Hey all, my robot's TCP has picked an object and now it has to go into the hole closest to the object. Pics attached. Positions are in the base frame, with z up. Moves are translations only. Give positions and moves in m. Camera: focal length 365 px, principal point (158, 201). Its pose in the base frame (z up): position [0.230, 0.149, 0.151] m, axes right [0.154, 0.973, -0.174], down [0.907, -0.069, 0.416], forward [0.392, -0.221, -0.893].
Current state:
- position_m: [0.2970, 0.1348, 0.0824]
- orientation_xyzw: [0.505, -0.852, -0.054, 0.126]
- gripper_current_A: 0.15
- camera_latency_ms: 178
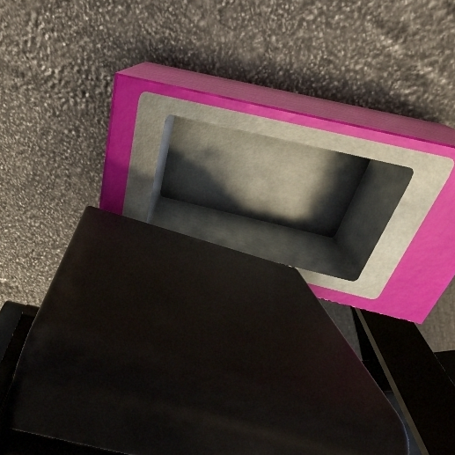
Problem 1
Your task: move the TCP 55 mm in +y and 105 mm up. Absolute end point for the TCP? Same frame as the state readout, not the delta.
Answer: [0.2970, 0.1898, 0.1874]
